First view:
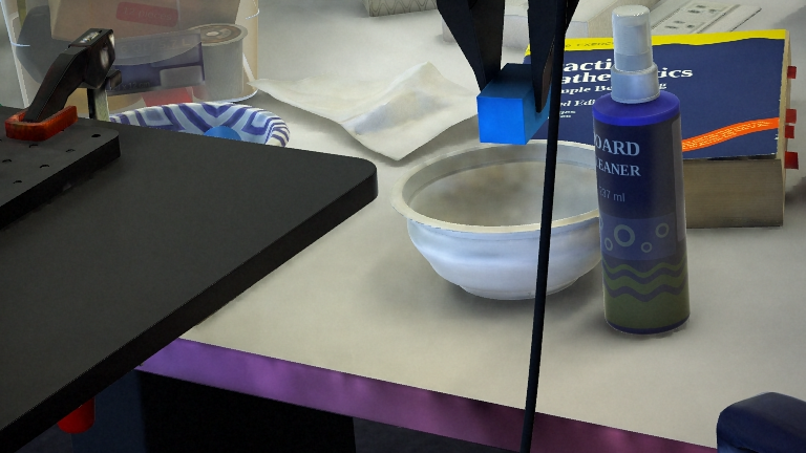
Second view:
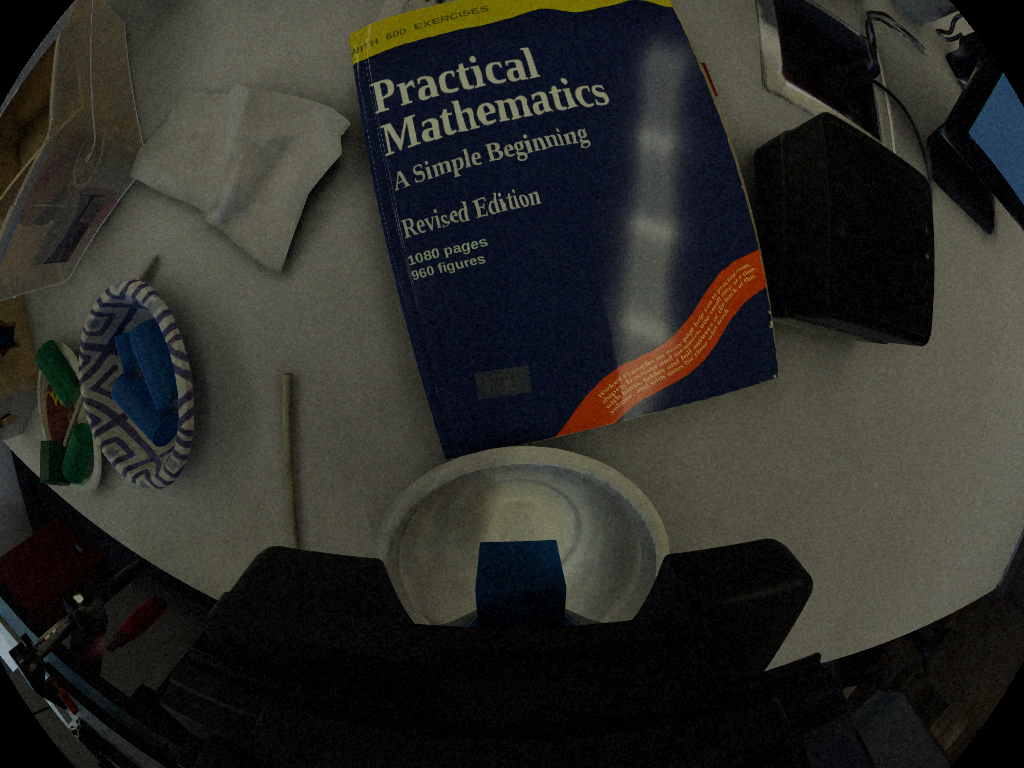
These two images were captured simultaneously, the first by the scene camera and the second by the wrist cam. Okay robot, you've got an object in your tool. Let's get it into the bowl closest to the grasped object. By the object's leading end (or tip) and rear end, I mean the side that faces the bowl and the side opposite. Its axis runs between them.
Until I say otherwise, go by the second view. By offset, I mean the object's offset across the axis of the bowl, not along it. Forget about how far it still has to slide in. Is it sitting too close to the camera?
Yes
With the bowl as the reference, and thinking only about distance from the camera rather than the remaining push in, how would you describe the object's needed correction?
Further from the camera
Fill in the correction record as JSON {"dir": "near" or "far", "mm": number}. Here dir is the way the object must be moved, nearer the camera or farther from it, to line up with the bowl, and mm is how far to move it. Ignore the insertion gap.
{"dir": "far", "mm": 18.8}
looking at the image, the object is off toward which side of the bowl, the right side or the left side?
the left side
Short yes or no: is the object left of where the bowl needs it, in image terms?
Yes
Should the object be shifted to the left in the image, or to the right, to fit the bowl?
It should be shifted to the right.
